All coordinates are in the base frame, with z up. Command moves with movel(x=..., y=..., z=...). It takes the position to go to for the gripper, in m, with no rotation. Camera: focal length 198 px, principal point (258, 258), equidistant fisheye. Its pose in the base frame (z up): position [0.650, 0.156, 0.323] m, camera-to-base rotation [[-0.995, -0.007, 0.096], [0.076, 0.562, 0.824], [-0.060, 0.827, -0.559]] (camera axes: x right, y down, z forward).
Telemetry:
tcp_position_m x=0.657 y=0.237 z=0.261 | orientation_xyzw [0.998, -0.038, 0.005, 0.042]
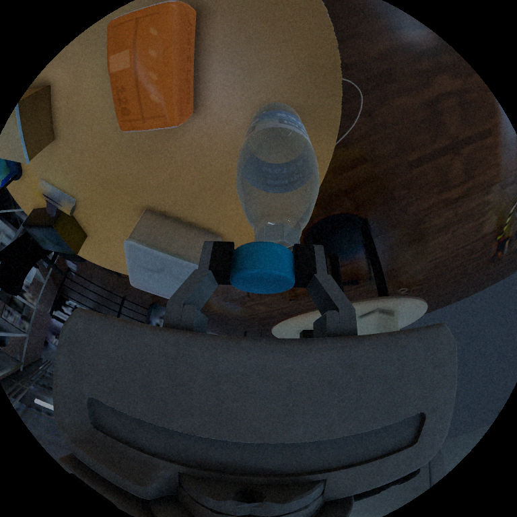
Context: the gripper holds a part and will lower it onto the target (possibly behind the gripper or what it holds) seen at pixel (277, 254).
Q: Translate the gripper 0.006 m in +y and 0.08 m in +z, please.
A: movel(x=0.657, y=0.243, z=0.341)
